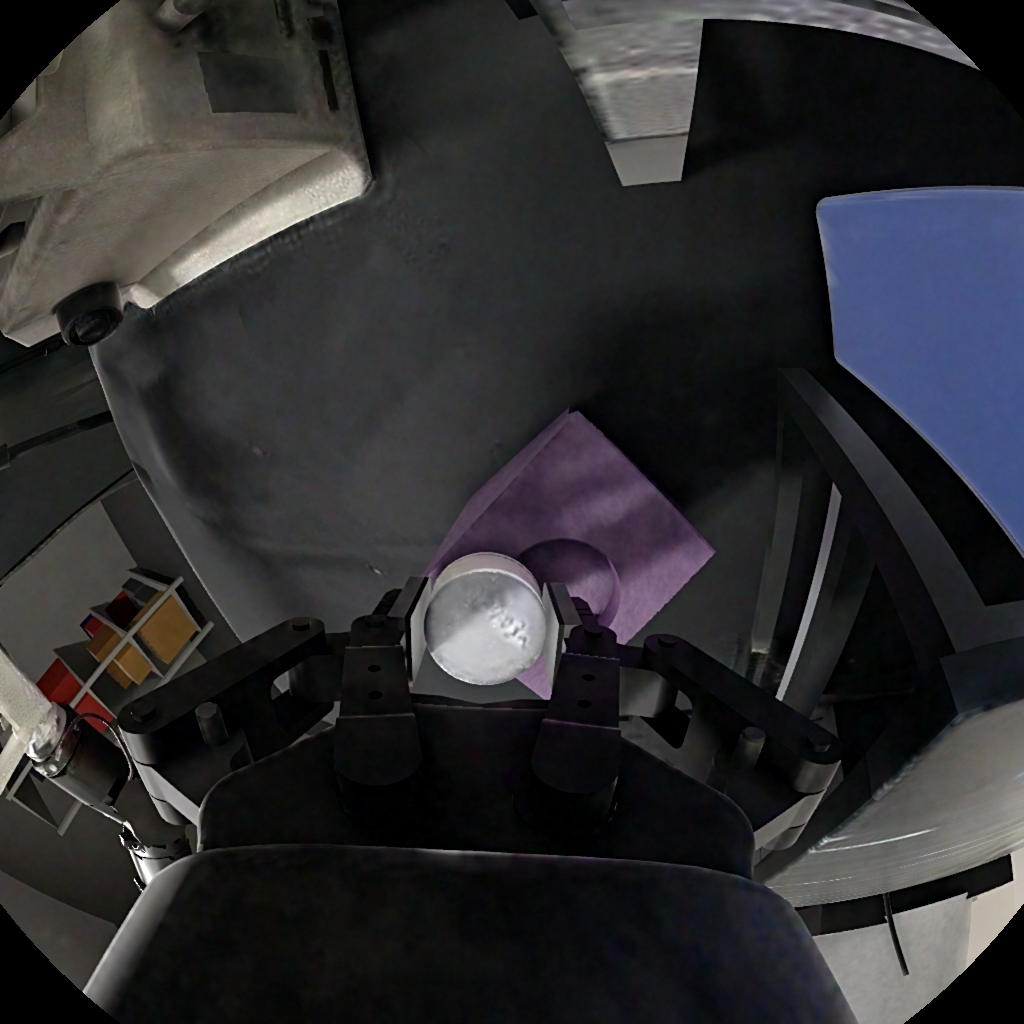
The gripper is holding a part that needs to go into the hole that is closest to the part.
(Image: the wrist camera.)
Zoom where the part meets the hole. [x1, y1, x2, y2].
[260, 400, 690, 830]
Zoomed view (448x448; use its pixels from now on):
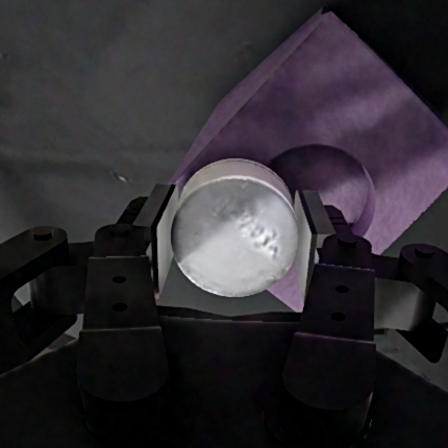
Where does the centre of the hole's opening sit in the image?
(312, 206)
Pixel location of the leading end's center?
(235, 215)
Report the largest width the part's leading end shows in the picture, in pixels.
117 px
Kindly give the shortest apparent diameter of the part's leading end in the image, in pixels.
110 px
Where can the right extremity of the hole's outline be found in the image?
(375, 203)
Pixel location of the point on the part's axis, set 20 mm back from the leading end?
(235, 236)
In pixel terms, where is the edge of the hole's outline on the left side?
(248, 209)
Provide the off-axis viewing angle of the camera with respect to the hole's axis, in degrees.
21.7°
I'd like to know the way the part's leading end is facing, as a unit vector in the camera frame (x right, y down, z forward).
[-0.05, -0.11, 0.99]
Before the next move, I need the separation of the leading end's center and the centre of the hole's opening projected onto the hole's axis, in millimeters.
3.6 mm
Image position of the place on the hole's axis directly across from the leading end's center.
(313, 210)
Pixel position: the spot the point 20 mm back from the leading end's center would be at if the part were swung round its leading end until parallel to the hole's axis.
(231, 240)
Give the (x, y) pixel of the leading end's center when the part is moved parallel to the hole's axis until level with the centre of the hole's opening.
(236, 212)
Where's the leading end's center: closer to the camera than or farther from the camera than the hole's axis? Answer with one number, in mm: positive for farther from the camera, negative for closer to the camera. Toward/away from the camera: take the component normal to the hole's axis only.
1.0
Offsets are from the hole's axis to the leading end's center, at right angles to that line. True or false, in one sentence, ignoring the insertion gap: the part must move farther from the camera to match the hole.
False, it must not move farther from the camera.
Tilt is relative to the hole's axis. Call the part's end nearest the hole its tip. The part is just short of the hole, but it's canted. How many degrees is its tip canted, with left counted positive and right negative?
+3.8°
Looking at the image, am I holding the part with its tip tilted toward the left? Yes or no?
Yes
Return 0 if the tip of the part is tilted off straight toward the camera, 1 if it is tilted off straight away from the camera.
1
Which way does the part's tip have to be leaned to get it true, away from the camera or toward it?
Toward
